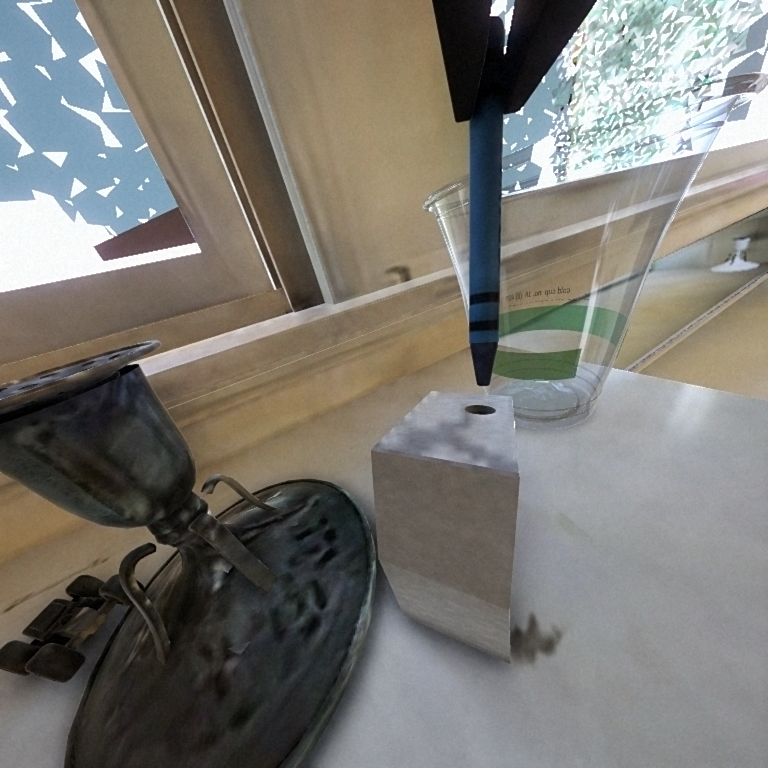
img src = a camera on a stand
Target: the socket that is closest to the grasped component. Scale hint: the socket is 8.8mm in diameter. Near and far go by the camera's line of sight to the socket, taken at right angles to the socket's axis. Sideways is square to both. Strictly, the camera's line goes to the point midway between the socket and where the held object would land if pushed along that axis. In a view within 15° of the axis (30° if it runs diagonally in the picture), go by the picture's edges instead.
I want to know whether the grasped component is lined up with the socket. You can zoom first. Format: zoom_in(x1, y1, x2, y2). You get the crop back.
zoom_in(410, 270, 600, 460)
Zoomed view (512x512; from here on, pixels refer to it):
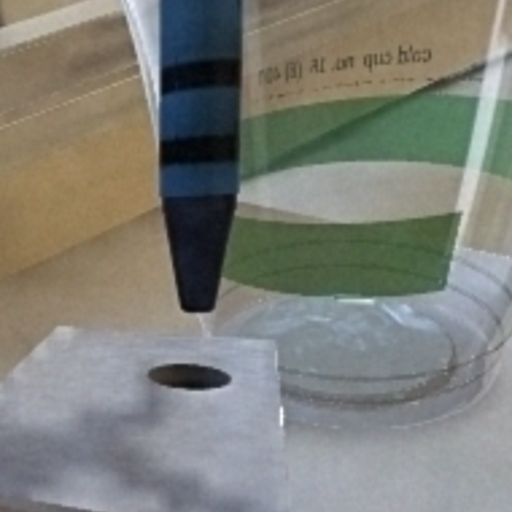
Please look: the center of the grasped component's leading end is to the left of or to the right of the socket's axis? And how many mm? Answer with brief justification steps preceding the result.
Leading end at [197, 311], socket at [188, 376]
Gap along the axis ≈ 7.2 mm
Pushed straight in, it lands at [195, 374]
Its miss has a component of 6.6 px right
Scale that way ≈ 9.72 px/mm
Offset = 6.6 / 9.72 = 0.7 mm
So: Right, 0.7 mm
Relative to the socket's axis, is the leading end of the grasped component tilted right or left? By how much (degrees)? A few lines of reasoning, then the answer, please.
Leading end at [197, 311]
20 mm back along its center line: [199, 122]
If it were straight, that would be at [204, 121]
The difference has a component of 5.5 px left
At about 10.5 px/mm, that's 5.5 / 10.5 = 0.5 mm
Its rear end leans asin(0.5 / 20) = 1° that way, so its leading end points right
So: Right, 1°
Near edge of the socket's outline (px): [187, 389]
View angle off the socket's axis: 71°
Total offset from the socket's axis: 1.0 mm
